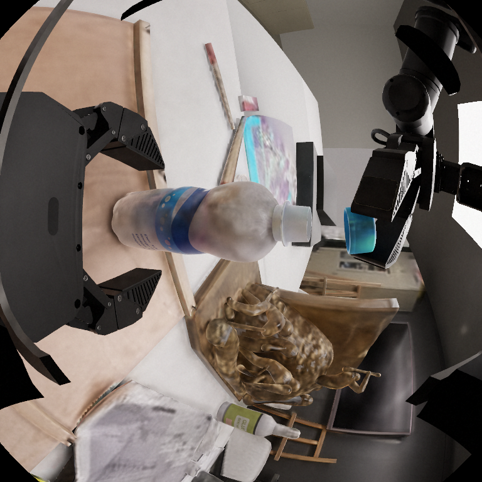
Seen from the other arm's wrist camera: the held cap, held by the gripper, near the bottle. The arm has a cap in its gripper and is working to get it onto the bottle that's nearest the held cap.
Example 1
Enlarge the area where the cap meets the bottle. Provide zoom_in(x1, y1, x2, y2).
zoom_in(280, 190, 380, 290)
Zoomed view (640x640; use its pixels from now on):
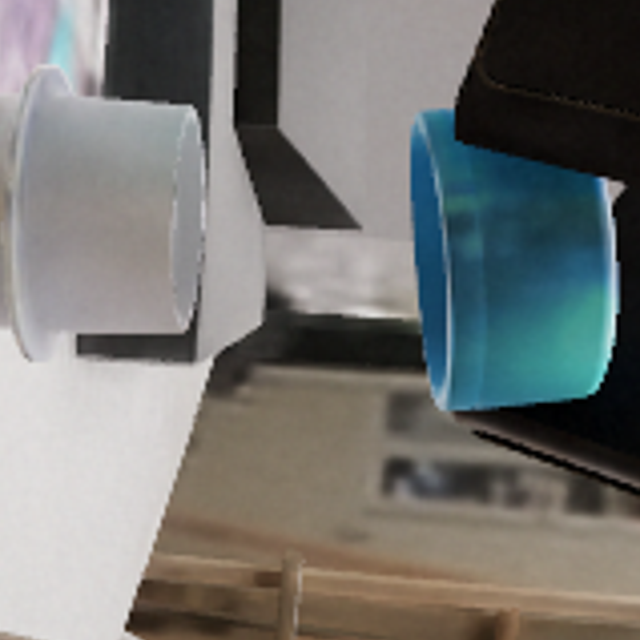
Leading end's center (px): (429, 261)
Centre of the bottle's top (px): (188, 219)
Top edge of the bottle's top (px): (192, 104)
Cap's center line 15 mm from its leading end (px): (566, 250)
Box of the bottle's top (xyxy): [170, 105, 204, 334]
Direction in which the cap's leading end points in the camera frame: [-0.93, 0.07, 0.37]
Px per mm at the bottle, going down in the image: 9.2
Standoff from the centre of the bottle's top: 0.0266 m
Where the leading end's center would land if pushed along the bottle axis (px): (182, 247)
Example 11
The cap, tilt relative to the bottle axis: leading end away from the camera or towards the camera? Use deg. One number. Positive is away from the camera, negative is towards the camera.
-5
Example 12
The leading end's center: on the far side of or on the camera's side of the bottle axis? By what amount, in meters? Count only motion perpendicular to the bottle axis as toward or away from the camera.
Can't tell exactly from this view: somewhere between 0.0110 m to the camera's side and 0.0020 m to the far side. I'd look again from closer, or from another side.
